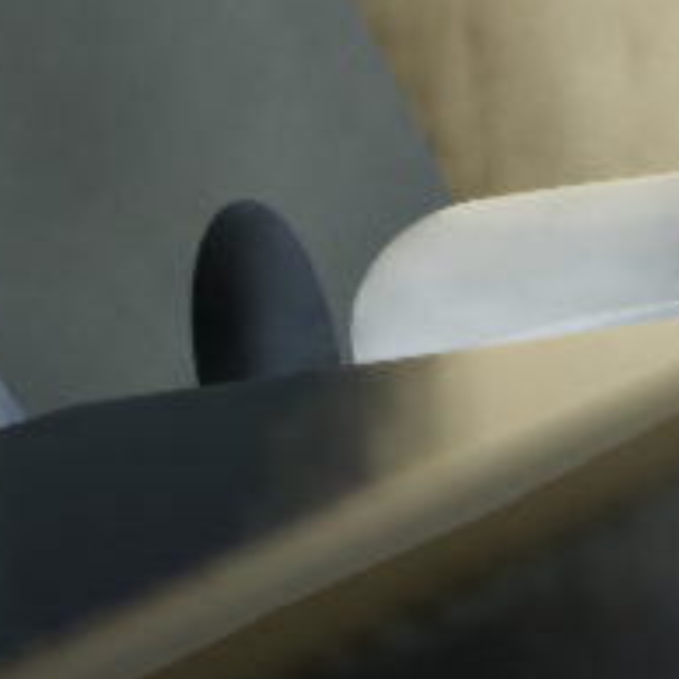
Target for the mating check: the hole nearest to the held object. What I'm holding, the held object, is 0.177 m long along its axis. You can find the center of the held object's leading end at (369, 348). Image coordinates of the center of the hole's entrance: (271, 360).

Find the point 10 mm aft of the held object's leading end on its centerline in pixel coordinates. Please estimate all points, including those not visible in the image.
(533, 323)

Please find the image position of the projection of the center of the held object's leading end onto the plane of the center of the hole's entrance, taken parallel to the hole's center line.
(220, 372)

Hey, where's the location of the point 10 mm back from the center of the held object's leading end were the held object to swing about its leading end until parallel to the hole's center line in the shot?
(544, 320)

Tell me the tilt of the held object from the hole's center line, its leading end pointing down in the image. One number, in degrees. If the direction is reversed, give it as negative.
-0.4

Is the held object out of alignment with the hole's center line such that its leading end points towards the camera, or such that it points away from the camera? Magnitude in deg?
7.9° away

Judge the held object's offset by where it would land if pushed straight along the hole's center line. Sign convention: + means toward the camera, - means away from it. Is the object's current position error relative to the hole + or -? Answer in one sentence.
The error is +.

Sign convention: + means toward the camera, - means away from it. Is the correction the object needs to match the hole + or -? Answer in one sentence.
The correction is -.
